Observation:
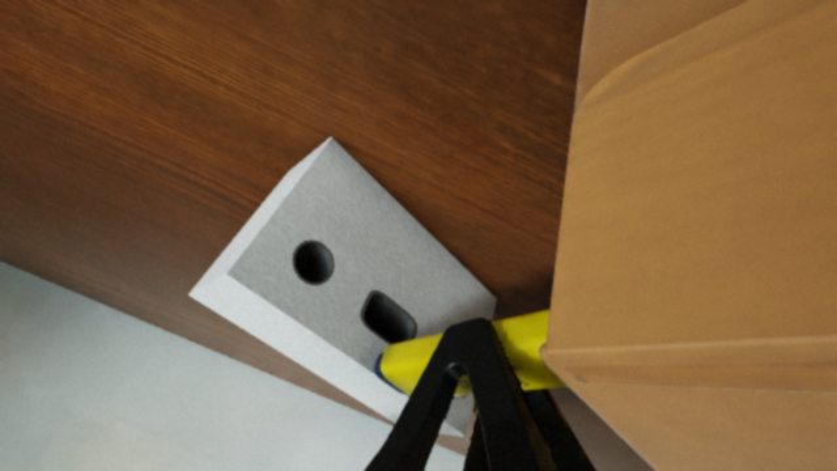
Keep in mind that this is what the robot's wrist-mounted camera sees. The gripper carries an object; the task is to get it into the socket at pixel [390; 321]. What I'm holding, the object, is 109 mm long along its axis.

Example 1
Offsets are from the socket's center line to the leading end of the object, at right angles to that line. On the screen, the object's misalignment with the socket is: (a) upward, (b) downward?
(b) downward

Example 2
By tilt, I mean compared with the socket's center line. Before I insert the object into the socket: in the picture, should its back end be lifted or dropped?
Dropped

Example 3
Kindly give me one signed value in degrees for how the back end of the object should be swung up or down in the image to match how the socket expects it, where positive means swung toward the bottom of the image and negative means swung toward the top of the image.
+4.0°

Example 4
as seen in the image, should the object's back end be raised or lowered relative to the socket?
it should be lowered.

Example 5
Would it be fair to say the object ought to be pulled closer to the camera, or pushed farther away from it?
pushed

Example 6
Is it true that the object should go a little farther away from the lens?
Yes

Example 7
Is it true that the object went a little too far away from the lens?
No

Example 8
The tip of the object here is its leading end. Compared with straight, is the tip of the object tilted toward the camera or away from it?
The tip is tilted 5.6° toward the camera.

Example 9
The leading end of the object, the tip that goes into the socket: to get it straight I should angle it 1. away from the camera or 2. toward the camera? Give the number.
1

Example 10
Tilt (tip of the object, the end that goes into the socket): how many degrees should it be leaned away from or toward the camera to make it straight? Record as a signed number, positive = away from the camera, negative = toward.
5.6°
